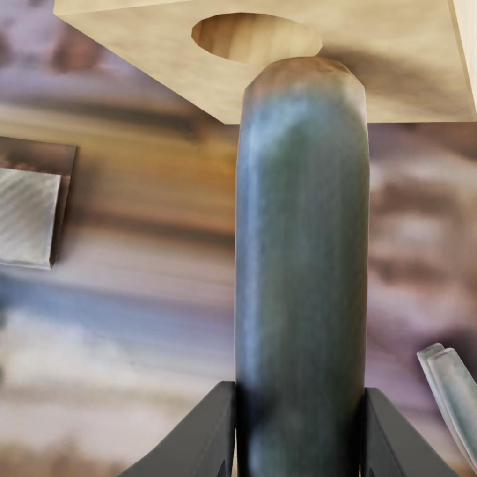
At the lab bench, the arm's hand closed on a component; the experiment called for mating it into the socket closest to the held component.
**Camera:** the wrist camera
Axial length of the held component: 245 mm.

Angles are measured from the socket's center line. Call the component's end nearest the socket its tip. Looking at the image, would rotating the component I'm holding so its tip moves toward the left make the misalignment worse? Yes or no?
Yes
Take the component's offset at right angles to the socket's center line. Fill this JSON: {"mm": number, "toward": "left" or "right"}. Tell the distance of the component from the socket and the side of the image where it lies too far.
{"mm": 11.1, "toward": "right"}
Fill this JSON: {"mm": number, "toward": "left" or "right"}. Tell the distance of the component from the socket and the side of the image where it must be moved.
{"mm": 11.1, "toward": "left"}
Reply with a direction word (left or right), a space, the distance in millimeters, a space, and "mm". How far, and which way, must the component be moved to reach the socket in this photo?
left 11.1 mm
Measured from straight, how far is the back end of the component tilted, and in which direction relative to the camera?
2.0°, toward the camera
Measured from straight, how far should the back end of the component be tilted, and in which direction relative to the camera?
2.0°, away from the camera
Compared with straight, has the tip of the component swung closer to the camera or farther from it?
farther
